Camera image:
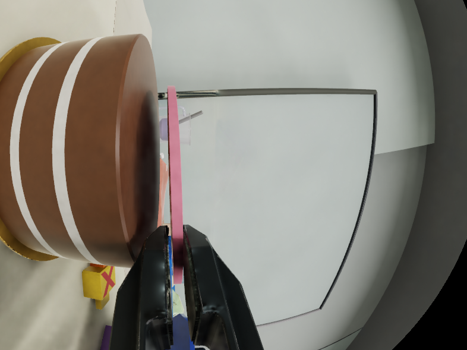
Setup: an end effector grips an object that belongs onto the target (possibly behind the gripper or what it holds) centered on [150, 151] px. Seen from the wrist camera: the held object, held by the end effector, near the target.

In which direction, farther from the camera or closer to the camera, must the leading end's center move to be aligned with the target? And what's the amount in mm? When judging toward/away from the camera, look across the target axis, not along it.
Can't tell exactly from this view: probably between 18.0 mm closer and 2.0 mm closer. A closer look or another angle would help.

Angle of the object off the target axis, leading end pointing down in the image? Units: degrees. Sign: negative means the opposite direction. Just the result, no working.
1.1

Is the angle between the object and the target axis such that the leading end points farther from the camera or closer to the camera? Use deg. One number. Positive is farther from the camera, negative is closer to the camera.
-3.2
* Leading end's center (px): (169, 184)
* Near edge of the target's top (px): (118, 132)
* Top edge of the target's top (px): (152, 51)
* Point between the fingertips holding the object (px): (174, 229)
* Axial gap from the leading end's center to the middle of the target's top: 11.7 mm
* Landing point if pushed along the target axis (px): (151, 184)
